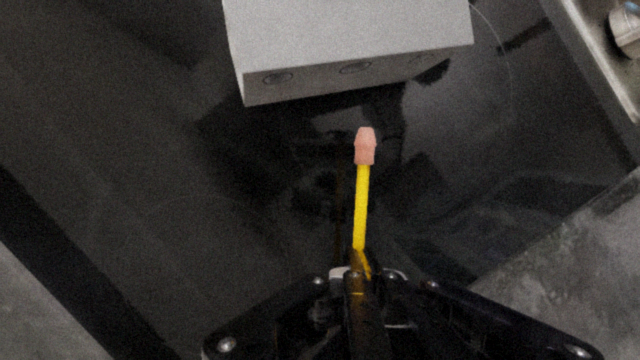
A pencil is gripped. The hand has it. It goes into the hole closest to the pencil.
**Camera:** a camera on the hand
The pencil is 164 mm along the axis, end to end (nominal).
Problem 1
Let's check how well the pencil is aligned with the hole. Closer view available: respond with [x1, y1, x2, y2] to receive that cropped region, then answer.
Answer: [270, 0, 500, 230]
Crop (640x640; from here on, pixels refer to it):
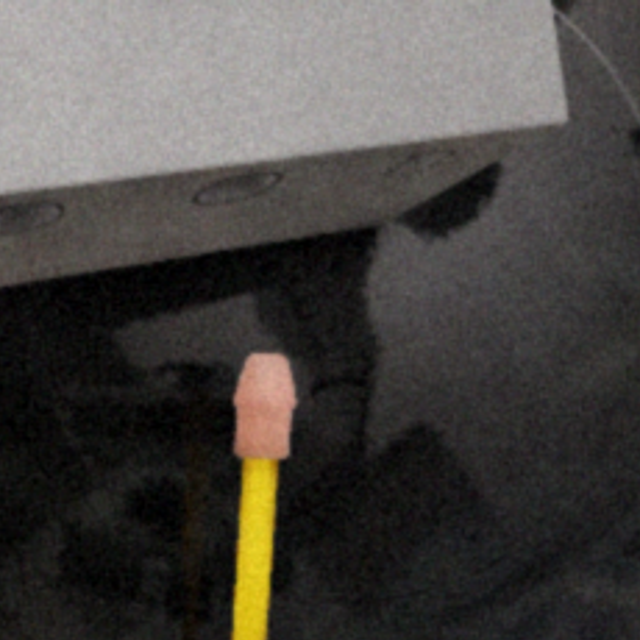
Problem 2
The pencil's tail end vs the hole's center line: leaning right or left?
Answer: left
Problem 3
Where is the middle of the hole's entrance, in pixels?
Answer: [236, 189]
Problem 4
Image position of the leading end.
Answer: [267, 354]
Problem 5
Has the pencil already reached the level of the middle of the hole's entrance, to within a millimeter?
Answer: no
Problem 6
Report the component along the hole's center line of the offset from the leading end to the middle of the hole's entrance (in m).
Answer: 0.0353
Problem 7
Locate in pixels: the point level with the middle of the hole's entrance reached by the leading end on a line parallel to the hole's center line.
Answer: [234, 189]
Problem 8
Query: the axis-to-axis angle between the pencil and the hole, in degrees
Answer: 15
